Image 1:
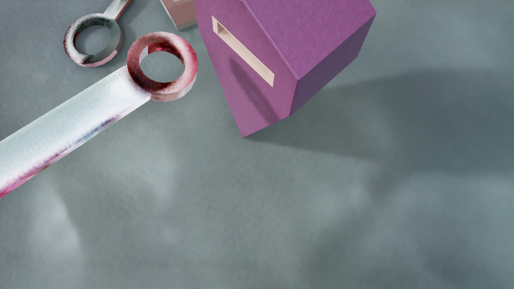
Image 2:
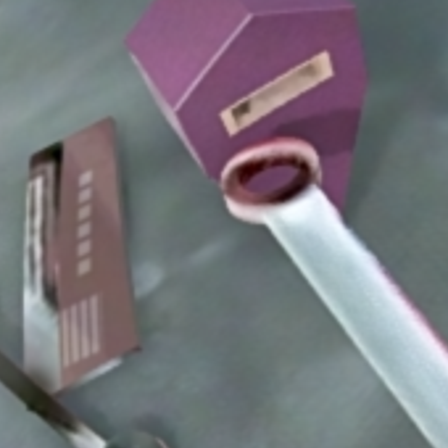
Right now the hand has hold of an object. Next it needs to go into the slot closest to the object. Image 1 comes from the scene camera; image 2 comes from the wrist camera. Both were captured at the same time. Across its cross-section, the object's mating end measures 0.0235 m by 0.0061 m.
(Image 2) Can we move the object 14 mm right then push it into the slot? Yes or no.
No. Tilt the object's back end 9.0° to the far side, pivoting on its leading end. Turn it 6.5° counterclockwise, as seen from its back end. Then make that move, and slide it straight in.
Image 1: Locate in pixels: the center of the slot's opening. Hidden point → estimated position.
(242, 51)
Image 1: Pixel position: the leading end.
(189, 49)
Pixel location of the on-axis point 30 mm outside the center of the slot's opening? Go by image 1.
(175, 106)
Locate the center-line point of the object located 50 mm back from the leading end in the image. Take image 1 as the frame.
(63, 130)
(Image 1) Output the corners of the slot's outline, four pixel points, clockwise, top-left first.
(217, 21), (268, 70), (267, 81), (218, 34)
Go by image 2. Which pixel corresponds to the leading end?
(252, 154)
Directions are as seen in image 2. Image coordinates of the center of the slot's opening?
(277, 92)
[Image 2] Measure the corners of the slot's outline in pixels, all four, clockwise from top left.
(229, 109), (318, 57), (324, 77), (238, 128)
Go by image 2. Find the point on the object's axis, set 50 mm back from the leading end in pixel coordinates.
(346, 273)
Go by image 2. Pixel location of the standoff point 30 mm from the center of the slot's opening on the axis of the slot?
(335, 161)
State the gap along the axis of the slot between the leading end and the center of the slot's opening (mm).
12 mm
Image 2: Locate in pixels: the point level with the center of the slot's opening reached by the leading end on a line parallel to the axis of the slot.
(231, 127)
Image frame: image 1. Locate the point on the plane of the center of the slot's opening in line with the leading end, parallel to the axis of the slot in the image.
(215, 28)
